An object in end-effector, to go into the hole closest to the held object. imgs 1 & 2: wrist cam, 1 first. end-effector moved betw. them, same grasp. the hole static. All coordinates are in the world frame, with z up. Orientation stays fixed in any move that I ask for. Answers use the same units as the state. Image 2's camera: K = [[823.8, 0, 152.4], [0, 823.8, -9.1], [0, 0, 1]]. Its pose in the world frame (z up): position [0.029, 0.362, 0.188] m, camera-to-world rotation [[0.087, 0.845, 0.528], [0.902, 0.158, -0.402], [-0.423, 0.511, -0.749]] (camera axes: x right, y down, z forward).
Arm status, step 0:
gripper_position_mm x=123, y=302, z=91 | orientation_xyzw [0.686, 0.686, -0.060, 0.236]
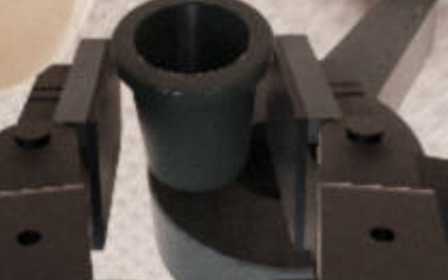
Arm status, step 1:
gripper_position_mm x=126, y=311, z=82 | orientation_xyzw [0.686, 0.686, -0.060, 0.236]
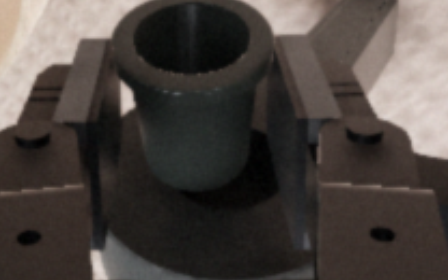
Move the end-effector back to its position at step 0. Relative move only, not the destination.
x=-3, y=-9, z=9
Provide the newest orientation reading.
[0.686, 0.686, -0.060, 0.236]
